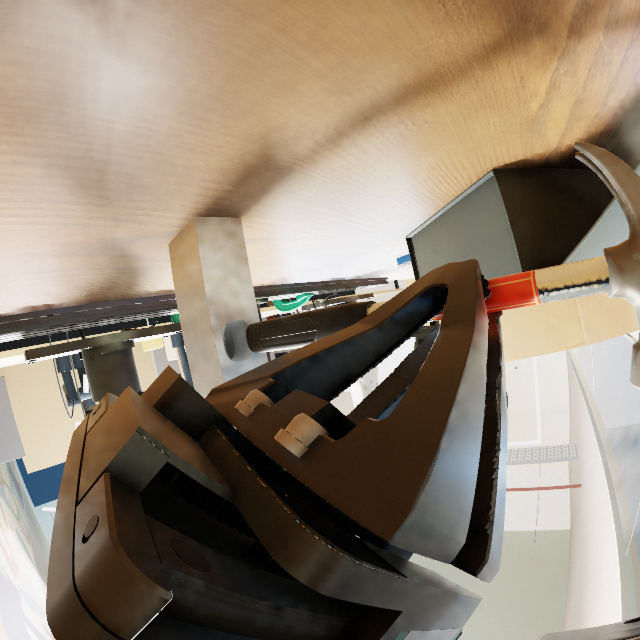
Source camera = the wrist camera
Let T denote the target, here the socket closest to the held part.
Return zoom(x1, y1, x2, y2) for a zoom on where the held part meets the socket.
zoom(200, 230, 360, 390)
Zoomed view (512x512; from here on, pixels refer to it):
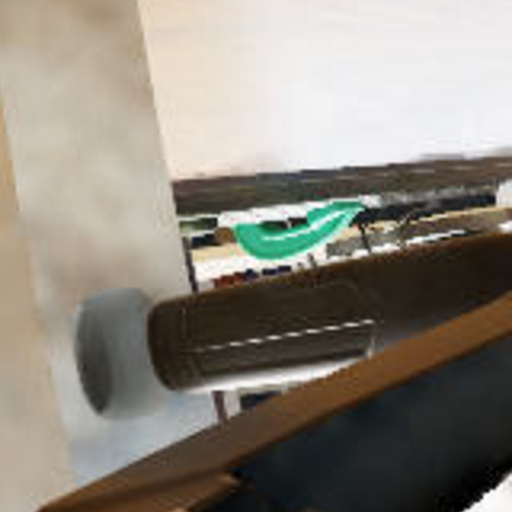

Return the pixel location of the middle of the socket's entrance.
(123, 353)

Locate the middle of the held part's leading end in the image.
(169, 347)

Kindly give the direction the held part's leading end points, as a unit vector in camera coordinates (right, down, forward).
[-0.69, 0.14, 0.71]

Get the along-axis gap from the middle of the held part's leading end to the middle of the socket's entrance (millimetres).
0.1 mm

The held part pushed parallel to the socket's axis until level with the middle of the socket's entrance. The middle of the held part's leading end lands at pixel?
(169, 347)

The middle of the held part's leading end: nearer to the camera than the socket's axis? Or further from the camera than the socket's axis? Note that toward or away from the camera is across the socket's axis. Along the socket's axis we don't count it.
Further

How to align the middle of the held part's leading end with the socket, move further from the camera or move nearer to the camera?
Nearer

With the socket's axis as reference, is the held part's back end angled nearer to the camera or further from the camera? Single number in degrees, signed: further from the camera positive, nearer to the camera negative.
+1.1
